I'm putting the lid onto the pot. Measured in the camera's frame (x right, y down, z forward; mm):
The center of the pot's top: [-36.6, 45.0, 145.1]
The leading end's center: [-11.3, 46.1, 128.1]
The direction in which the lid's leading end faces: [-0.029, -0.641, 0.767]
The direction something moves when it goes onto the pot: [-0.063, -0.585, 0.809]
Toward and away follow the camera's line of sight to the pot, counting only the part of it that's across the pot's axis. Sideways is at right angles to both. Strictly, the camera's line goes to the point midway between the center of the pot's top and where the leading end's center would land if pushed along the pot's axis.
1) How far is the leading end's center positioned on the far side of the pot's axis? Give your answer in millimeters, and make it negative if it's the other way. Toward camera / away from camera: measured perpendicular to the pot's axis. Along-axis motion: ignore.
-13
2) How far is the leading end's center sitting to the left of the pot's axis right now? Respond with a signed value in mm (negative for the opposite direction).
-23
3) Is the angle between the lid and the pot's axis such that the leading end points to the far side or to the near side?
near side
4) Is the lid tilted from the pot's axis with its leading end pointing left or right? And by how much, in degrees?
1° right
